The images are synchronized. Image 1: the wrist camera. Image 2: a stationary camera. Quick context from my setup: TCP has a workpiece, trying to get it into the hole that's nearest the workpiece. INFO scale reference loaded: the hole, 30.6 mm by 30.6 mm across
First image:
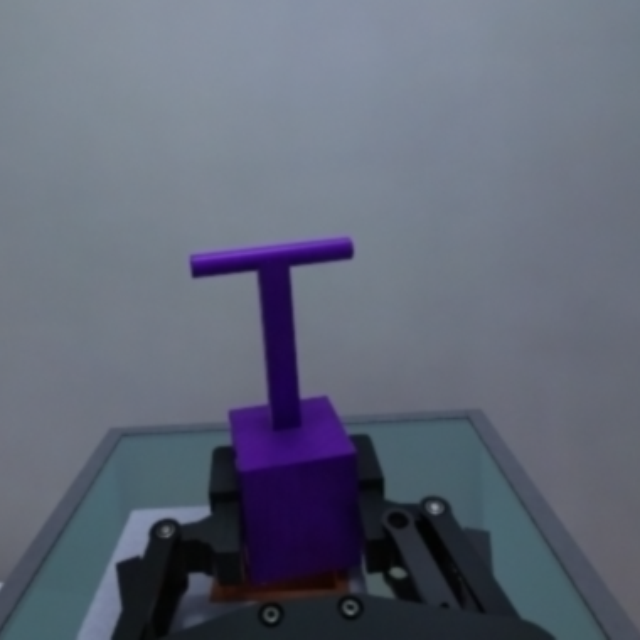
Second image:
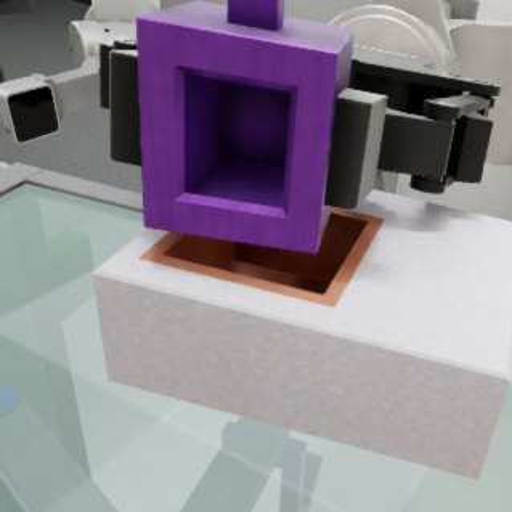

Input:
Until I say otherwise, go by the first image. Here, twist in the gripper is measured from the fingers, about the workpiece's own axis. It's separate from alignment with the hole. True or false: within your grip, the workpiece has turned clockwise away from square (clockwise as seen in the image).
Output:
False
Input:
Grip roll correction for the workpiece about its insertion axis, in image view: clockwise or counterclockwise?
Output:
clockwise
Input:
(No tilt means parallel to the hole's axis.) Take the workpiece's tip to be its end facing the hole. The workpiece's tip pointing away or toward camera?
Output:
away
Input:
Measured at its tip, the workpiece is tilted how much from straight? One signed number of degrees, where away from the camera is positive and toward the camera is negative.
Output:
+5.4°
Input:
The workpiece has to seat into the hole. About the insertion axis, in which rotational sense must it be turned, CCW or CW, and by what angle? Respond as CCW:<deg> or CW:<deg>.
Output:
CW:10.3
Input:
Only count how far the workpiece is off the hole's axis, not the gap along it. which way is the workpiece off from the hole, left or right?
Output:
right
